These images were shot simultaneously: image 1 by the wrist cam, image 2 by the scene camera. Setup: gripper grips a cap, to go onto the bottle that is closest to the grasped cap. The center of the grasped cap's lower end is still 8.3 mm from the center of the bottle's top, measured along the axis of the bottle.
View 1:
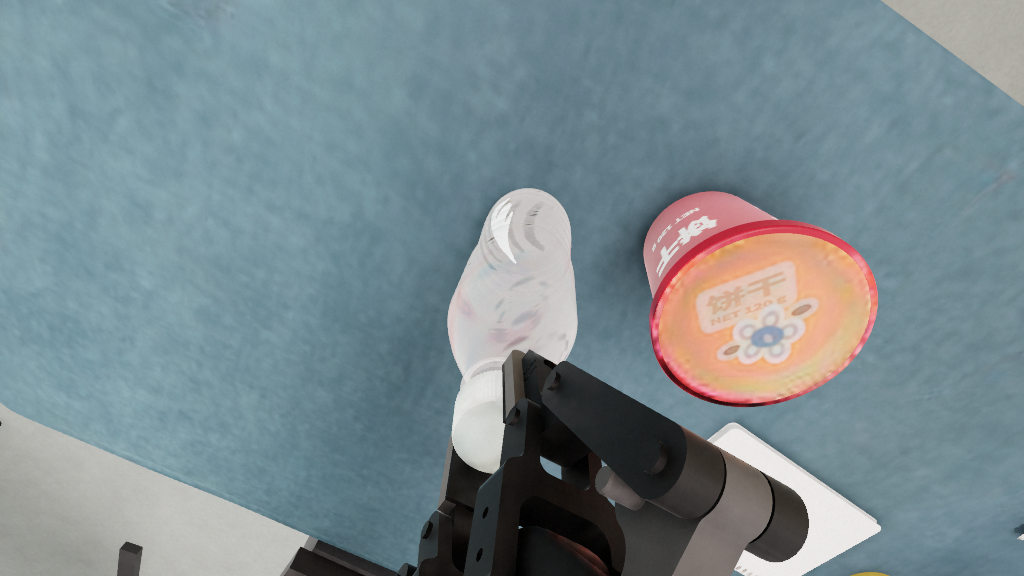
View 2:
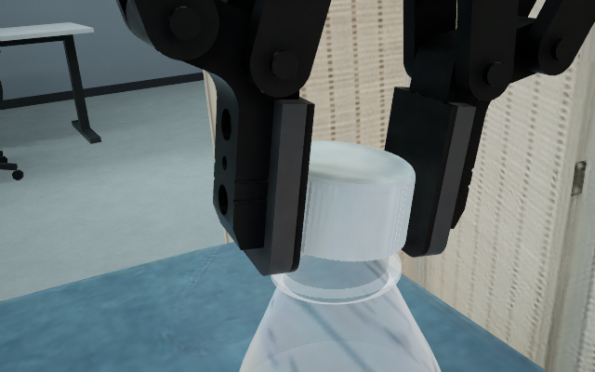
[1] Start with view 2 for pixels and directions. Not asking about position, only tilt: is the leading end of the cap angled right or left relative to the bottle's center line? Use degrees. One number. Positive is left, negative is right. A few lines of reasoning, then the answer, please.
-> Leading end at (336, 230)
10 mm back along its center line: (341, 191)
If it were straight, that would be at (335, 191)
The difference has a component of 6.3 px right
At about 4.3 px/mm, that's 6.3 / 4.3 = 1.5 mm
Its rear end leans asin(1.5 / 10) = 9° that way, so its leading end points left
=> +9
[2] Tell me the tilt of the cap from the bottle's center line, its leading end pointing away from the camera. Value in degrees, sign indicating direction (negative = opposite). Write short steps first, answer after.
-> Leading end at (336, 230)
10 mm back along its center line: (341, 191)
If it were straight, that would be at (335, 191)
The difference has a component of 0.4 px farther from the camera
At about 1.57 px/mm, that's 0.4 / 1.57 = 0.3 mm
Its rear end leans asin(0.3 / 10) = 2° that way, so its leading end points closer to the camera
=> -2
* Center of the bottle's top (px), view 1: (500, 393)
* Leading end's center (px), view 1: (498, 407)
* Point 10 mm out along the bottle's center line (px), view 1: (497, 411)
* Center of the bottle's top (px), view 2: (335, 261)
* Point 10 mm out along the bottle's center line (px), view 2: (333, 224)
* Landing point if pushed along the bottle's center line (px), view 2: (337, 260)
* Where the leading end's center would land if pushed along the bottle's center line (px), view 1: (501, 392)
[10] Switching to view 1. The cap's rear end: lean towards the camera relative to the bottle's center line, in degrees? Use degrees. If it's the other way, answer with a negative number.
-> +6
